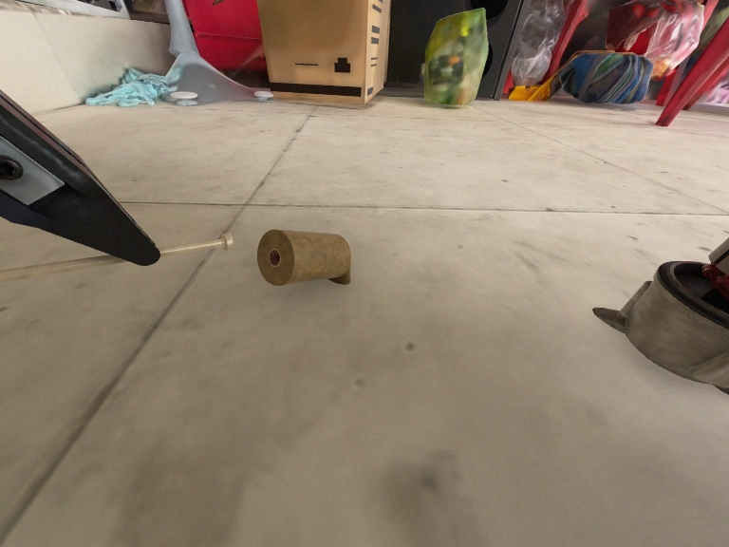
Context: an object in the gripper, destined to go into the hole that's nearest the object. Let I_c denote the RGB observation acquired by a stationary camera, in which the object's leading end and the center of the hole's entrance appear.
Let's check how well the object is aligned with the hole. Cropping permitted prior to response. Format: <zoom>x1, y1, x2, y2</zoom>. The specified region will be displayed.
<zoom>150, 130, 310, 290</zoom>
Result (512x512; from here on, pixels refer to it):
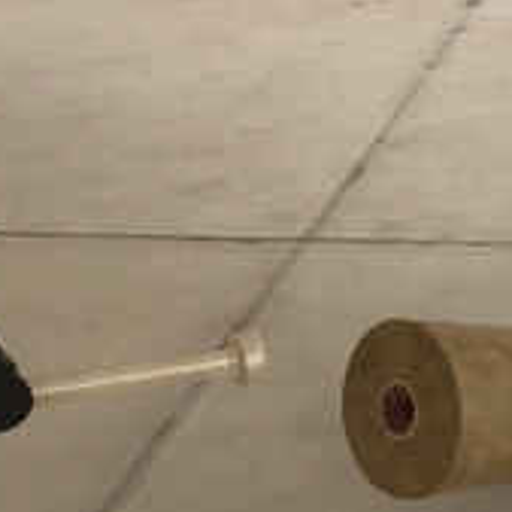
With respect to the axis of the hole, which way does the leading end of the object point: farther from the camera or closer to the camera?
closer
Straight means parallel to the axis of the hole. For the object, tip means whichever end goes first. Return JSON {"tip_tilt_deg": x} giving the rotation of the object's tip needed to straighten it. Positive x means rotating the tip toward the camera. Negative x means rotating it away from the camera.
{"tip_tilt_deg": -13}
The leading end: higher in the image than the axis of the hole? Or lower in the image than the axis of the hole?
higher
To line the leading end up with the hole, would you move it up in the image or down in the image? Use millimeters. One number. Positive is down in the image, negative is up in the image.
8
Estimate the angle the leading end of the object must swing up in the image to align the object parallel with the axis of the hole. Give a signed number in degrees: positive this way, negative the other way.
-10
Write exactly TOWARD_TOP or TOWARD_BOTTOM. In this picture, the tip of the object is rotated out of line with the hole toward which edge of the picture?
TOWARD_TOP
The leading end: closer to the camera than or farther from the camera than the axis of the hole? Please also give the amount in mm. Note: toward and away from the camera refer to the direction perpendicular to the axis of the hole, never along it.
farther, 1 mm
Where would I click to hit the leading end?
[262, 357]
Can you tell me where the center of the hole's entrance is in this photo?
[397, 410]
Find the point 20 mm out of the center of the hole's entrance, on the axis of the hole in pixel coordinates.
[288, 414]
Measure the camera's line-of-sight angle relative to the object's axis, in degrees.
72°
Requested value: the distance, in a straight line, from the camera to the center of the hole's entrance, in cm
14.9 cm
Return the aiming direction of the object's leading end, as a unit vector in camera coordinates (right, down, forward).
[0.69, -0.24, 0.68]
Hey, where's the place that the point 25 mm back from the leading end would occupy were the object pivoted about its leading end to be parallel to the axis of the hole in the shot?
[63, 352]
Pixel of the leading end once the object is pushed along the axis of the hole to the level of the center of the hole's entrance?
[391, 360]
